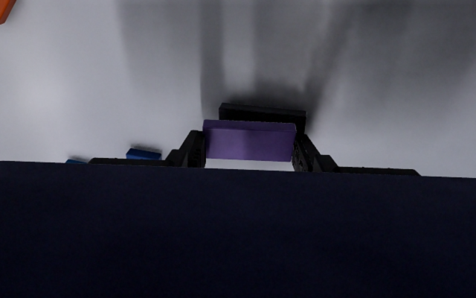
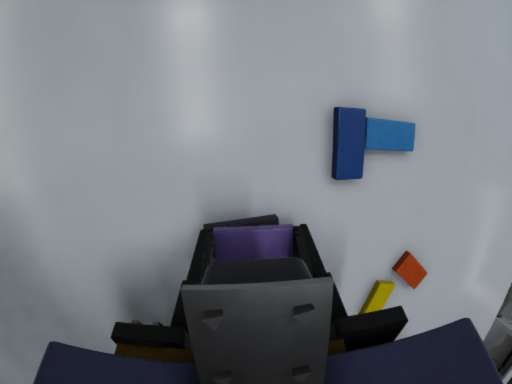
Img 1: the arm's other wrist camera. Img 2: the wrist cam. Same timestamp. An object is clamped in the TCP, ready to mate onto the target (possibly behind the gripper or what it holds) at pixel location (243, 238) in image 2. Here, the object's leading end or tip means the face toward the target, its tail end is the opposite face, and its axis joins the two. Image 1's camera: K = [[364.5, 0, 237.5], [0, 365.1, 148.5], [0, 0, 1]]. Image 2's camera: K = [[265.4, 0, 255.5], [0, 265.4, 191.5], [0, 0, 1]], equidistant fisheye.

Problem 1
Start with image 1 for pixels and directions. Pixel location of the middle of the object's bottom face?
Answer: (248, 136)
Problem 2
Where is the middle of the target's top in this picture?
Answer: (260, 129)
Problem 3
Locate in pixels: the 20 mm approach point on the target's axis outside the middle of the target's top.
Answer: (254, 152)
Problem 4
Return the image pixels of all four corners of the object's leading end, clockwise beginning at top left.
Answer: (203, 118), (295, 122), (289, 153), (204, 149)
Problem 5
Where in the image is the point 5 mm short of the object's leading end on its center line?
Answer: (248, 143)
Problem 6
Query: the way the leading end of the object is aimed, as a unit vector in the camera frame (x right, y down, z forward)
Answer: [0.02, -0.66, 0.75]
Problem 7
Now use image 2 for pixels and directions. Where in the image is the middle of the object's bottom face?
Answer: (254, 242)
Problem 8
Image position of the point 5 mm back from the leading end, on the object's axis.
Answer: (254, 245)
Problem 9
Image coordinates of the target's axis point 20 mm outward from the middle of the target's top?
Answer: (249, 255)
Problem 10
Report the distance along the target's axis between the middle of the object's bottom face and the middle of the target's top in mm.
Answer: 7.0 mm
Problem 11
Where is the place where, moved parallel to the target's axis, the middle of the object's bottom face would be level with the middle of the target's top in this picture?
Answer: (251, 236)
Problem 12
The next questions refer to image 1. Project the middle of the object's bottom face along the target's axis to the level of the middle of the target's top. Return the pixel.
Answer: (250, 129)
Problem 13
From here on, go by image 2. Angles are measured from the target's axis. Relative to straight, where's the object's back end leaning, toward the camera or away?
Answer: It's leaning toward the camera.
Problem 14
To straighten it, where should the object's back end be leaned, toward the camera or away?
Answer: It should be leaned away from the camera.
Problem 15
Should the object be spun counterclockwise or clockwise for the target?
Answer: Counterclockwise
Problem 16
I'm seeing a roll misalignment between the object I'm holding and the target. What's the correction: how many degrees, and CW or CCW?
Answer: 3° CCW
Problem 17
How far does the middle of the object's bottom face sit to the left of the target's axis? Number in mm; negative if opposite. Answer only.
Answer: -4.9
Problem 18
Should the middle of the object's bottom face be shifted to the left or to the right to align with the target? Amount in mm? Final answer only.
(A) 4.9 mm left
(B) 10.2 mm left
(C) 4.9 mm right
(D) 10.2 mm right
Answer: A
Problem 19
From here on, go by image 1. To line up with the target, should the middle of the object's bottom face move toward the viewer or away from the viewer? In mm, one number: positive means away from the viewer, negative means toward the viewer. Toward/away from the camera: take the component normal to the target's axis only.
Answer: -1.4
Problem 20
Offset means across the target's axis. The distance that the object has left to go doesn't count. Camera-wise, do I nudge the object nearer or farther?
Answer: nearer
